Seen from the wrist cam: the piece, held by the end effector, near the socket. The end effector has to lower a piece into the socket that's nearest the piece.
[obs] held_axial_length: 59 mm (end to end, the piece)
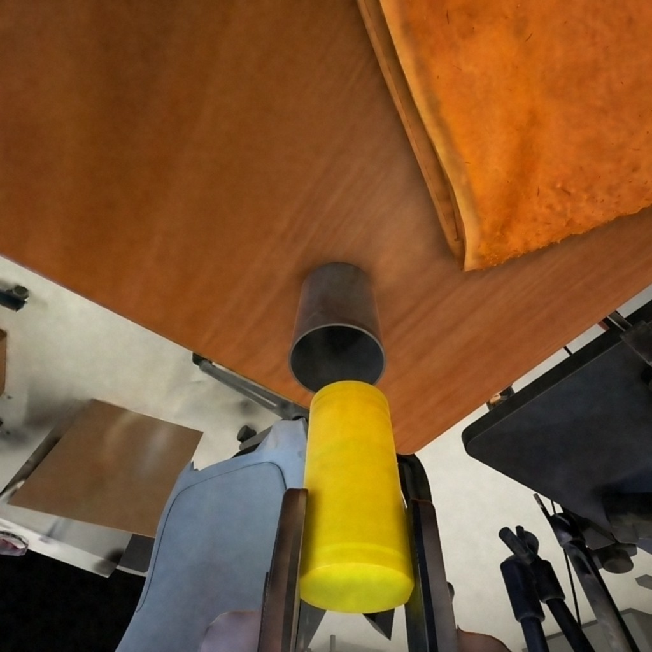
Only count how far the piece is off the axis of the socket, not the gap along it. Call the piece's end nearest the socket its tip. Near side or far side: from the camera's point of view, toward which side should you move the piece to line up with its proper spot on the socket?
Far side

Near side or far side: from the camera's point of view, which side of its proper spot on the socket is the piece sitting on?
Near side

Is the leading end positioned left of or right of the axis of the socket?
Right

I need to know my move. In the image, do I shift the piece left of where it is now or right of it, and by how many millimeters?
Left of it, 5 mm
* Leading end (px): (349, 408)
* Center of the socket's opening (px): (336, 363)
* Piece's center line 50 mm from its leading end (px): (353, 550)
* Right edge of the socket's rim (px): (383, 363)
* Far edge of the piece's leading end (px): (349, 434)
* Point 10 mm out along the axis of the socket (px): (336, 379)
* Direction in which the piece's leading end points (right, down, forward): [0.03, -0.57, 0.82]
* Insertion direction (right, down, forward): [0.03, -0.57, 0.82]
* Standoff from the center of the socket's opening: 28 mm
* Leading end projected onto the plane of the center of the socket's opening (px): (347, 360)
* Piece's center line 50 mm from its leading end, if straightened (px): (353, 550)
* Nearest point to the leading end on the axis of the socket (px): (336, 412)
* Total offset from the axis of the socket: 5 mm
